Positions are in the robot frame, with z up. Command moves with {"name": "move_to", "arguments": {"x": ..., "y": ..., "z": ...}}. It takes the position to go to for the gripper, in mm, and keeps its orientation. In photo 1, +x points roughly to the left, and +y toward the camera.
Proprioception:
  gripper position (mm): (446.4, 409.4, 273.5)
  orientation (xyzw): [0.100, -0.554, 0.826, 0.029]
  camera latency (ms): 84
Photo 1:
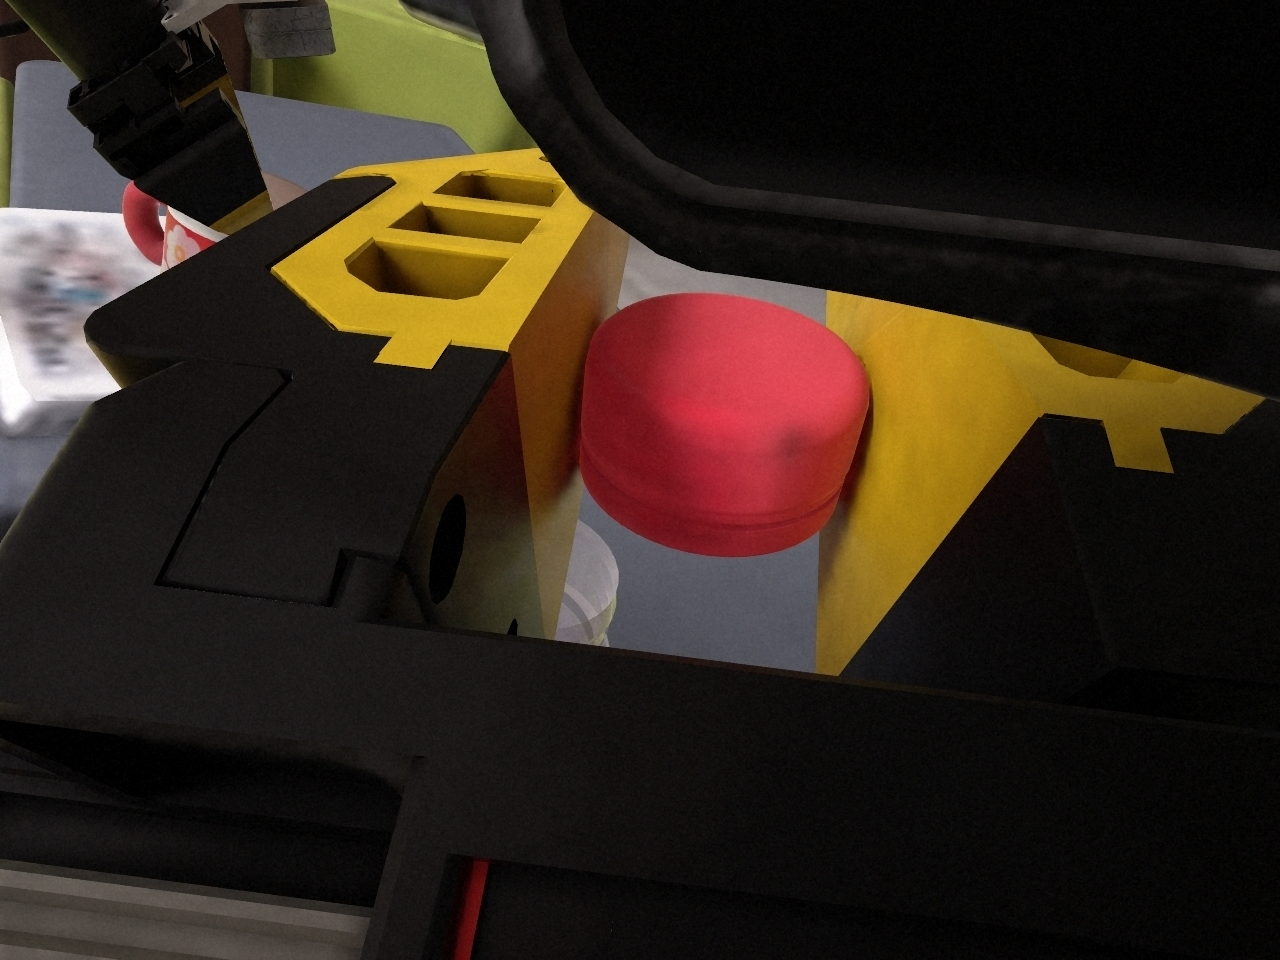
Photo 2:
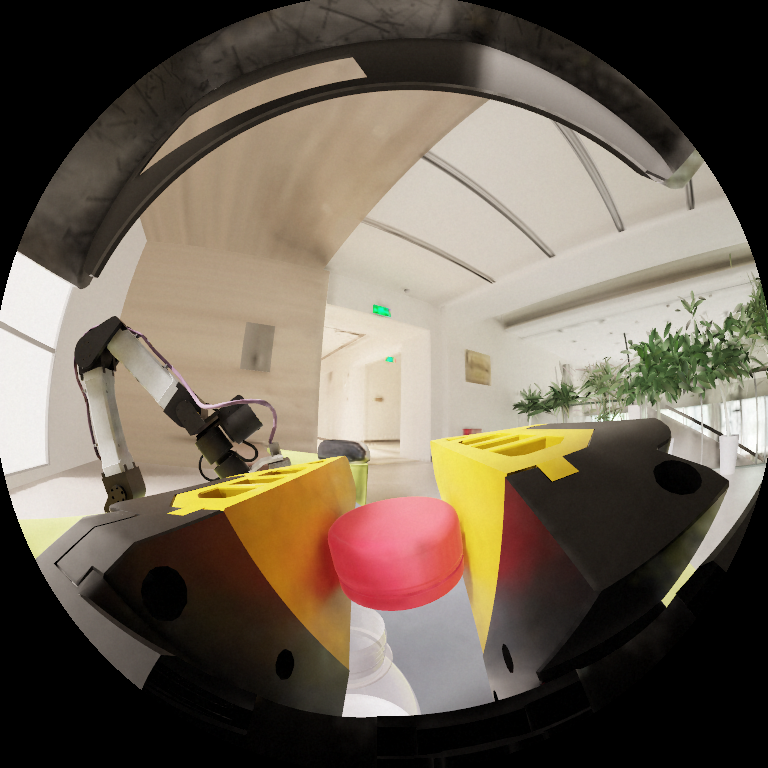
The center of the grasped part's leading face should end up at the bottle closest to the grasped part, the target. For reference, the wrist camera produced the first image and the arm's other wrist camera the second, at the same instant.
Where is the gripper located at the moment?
(446.4, 409.4, 273.5)

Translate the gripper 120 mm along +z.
{"name": "move_to", "arguments": {"x": 446.4, "y": 409.4, "z": 393.5}}
